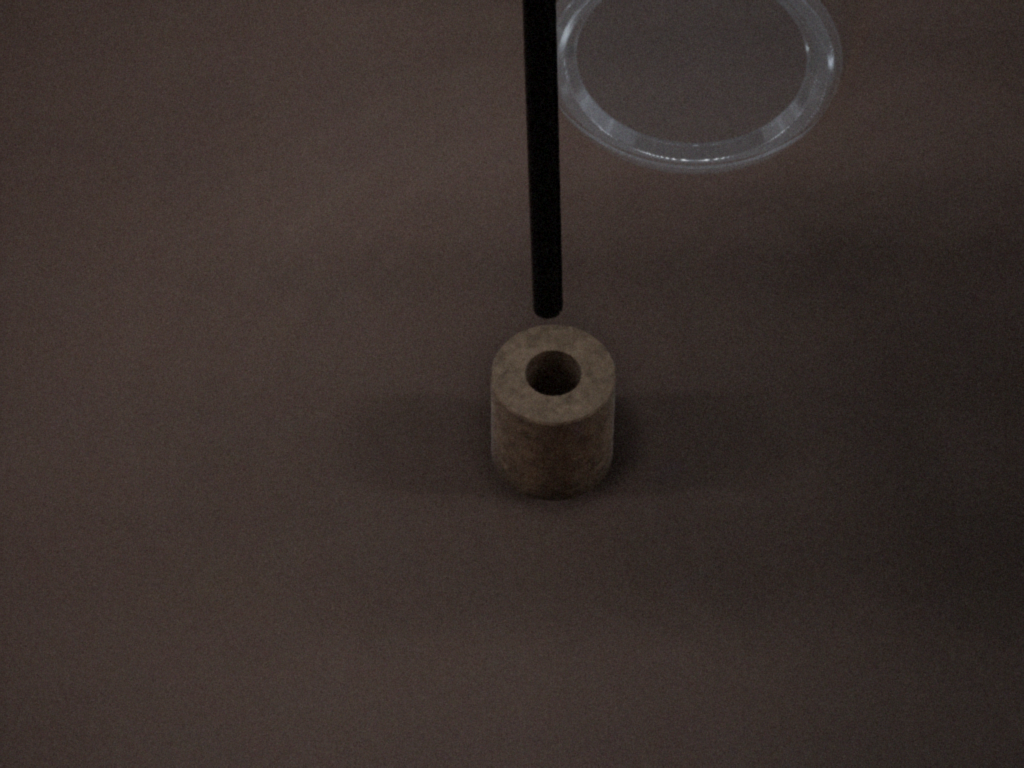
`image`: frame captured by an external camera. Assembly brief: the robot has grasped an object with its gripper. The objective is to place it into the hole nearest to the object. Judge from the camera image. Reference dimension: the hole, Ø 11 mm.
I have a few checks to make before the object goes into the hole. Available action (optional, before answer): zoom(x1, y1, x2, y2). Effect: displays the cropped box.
zoom(400, 180, 650, 430)
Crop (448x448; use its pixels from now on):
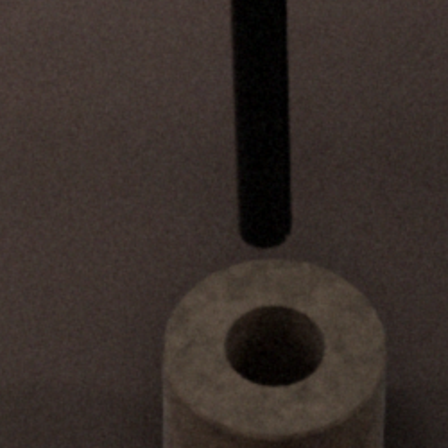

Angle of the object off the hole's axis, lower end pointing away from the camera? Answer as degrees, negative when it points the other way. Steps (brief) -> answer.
If it were straight, the object would be seen about 38° from end-on
It's seen about 40° from end-on
Its rear end leans 40 - 38 = 2° farther from the camera, so its lower end points closer to the camera
So: -2

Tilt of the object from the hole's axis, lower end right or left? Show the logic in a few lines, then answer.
Lower end at (264, 227)
30 mm back along its center line: (259, 43)
If it were straight, that would be at (267, 49)
The difference has a component of 7.9 px left
At about 9.65 px/mm, that's 7.9 / 9.65 = 0.8 mm
Its rear end leans asin(0.8 / 30) = 2° that way, so its lower end points right
So: right

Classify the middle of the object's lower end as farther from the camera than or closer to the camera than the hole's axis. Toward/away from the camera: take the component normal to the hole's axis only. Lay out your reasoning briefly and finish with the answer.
Lower end at (264, 227), hole at (274, 346)
Gap along the axis ≈ 15.3 mm
Pushed straight in, it lands at (263, 313)
Its miss has a component of 32.3 px farther from the camera
Scale that way ≈ 7.3 px/mm
Offset = 32.3 / 7.3 = 4.4 mm
So: farther
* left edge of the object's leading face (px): (237, 227)
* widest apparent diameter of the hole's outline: 100 px
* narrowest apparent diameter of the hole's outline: 80 px
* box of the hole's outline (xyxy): [224, 306, 324, 386]
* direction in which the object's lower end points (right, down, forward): [0.03, 0.62, 0.78]
